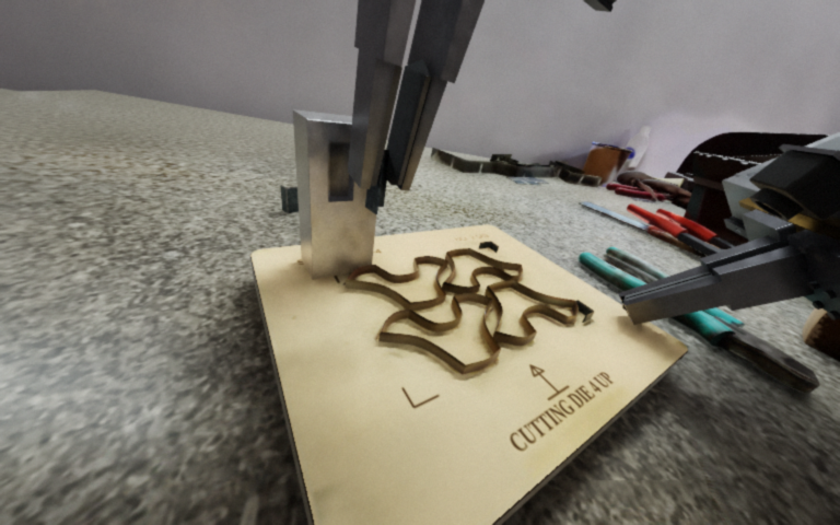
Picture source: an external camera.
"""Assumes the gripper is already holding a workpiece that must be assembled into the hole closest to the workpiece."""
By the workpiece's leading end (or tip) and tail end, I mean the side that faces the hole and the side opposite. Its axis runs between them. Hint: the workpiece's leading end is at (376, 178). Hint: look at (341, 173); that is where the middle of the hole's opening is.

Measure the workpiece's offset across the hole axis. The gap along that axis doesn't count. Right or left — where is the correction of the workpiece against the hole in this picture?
Left

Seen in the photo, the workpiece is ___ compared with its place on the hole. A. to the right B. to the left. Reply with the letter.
A

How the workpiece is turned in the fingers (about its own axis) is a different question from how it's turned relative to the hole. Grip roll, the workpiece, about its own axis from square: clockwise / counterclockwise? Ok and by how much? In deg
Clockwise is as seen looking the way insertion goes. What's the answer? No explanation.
0°

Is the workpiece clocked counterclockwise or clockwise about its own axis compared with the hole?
clockwise

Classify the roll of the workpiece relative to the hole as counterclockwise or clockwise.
clockwise

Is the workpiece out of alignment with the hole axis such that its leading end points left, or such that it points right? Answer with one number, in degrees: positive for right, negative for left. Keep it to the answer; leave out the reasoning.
-1

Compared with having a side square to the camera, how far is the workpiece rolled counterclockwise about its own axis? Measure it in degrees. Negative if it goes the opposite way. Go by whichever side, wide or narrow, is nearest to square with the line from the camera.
20

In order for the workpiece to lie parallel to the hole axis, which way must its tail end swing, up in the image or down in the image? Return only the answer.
down

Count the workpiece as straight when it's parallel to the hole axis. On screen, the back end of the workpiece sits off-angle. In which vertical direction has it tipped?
Up

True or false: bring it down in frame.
True
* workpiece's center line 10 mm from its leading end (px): (387, 184)
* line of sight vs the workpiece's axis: 29°
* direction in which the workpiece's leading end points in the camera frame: [-0.55, -0.44, 0.71]
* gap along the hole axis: 20 mm
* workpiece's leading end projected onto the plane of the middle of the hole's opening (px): (358, 165)
